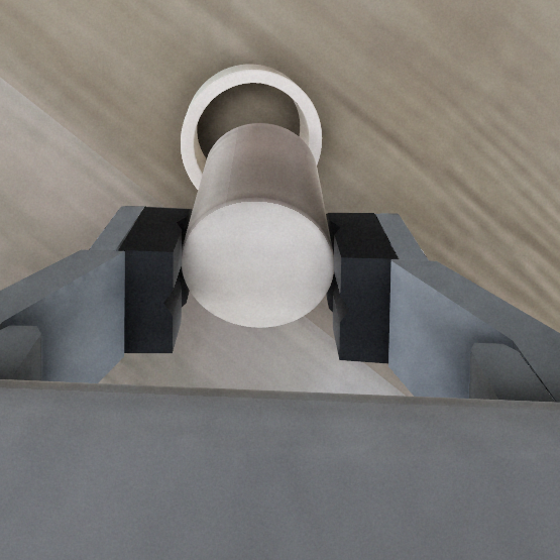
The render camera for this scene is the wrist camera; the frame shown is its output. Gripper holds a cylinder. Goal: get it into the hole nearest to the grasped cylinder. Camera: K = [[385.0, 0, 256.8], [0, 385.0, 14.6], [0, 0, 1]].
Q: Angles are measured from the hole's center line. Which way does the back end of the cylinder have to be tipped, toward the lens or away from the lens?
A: Toward the lens

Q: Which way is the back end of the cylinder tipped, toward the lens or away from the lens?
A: Away from the lens

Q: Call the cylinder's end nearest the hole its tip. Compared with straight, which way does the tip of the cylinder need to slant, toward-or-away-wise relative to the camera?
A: Away from the camera

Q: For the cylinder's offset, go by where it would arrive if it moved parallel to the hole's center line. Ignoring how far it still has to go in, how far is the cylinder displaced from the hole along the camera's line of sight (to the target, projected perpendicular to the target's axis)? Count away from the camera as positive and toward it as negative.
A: +5.7 mm

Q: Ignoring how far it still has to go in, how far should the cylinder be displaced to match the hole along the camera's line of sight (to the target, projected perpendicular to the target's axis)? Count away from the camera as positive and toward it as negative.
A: -5.7 mm

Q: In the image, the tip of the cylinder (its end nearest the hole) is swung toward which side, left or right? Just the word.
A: right
